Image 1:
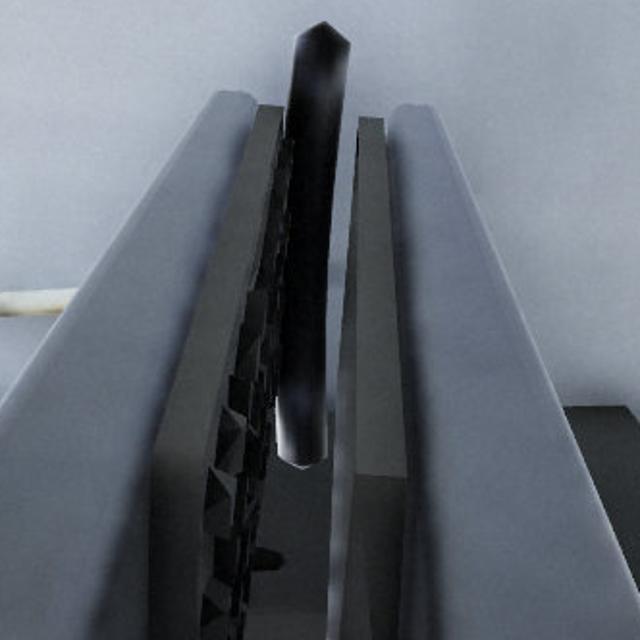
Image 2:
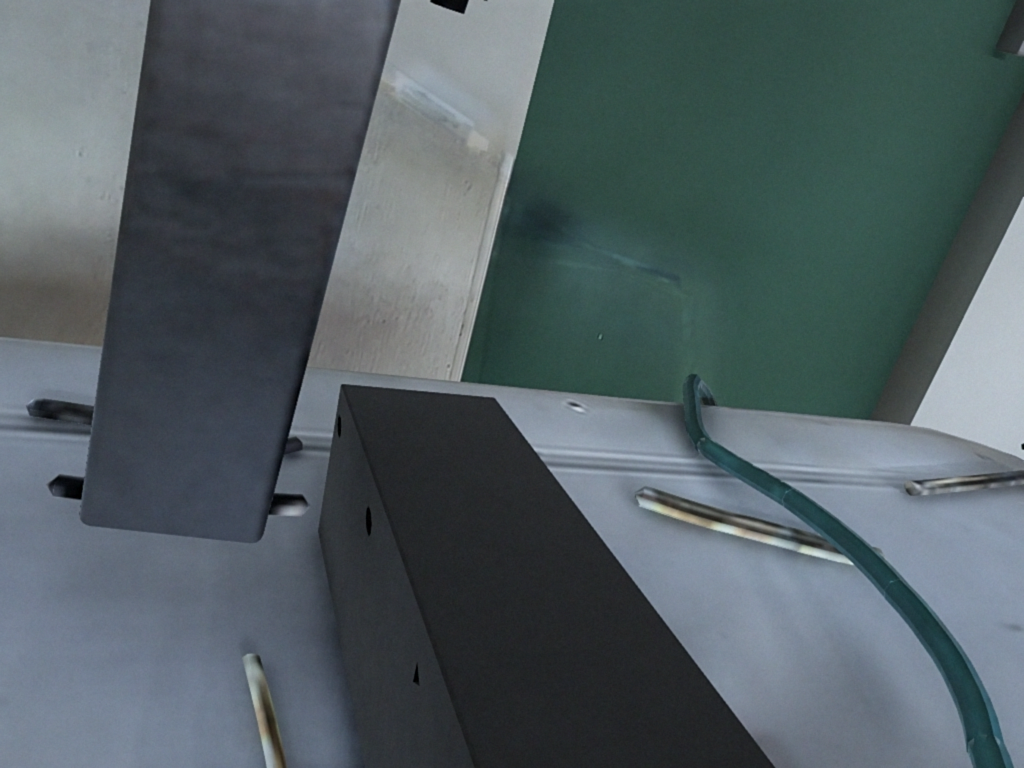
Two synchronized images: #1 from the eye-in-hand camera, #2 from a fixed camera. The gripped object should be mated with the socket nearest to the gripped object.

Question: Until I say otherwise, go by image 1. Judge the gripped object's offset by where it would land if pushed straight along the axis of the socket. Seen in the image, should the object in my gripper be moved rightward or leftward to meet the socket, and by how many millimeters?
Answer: Leftward, 4 mm
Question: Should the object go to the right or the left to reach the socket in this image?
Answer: The left
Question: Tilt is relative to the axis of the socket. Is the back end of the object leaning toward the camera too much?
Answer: Yes
